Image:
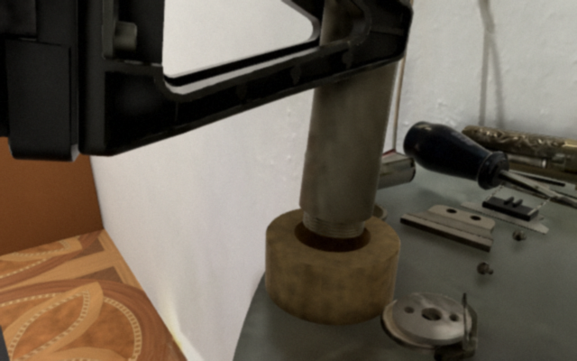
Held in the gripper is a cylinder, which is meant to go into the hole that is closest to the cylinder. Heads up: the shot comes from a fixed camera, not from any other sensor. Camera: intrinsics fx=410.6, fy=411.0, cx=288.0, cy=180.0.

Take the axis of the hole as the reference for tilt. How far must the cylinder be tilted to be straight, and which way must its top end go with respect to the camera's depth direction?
4.7 degrees, top end toward the camera

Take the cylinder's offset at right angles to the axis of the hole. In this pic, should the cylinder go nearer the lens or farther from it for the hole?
Nearer

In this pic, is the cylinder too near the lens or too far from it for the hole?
Too far

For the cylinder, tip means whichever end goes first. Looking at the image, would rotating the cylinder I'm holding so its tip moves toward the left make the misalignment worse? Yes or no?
Yes

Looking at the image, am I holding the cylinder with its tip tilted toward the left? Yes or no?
Yes

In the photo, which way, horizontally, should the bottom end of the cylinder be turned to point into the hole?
Right
